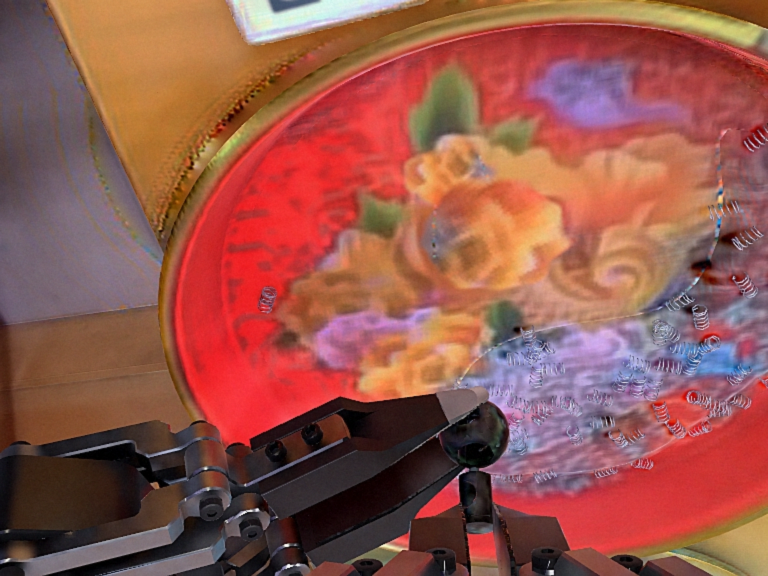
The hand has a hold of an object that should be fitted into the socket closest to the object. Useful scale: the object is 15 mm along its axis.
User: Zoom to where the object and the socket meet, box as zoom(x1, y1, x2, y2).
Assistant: zoom(400, 426, 550, 576)
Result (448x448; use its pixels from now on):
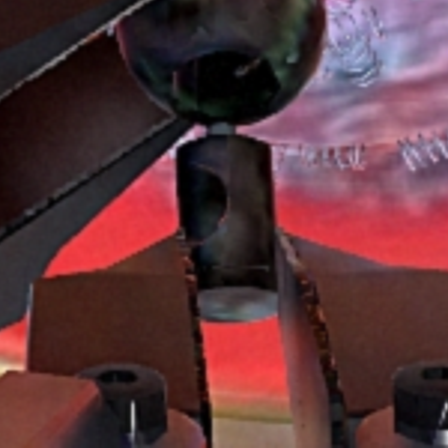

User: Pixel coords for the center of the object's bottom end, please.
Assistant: [221, 128]

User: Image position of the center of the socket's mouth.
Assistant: [225, 85]

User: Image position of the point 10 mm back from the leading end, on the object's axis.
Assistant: [228, 242]

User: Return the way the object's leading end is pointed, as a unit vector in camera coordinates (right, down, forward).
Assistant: [0.00, -0.84, 0.55]

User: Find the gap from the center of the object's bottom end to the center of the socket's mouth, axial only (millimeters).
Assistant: 2.0

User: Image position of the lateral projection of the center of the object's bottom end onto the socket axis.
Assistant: [226, 103]

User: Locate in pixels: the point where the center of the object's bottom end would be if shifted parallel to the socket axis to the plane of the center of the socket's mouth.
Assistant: [220, 110]

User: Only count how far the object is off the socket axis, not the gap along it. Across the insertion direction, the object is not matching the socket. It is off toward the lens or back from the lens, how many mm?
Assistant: Back from the lens, 3.4 mm.

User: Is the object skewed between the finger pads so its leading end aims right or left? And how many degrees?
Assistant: 0°

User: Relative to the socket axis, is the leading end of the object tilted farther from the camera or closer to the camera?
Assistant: Closer
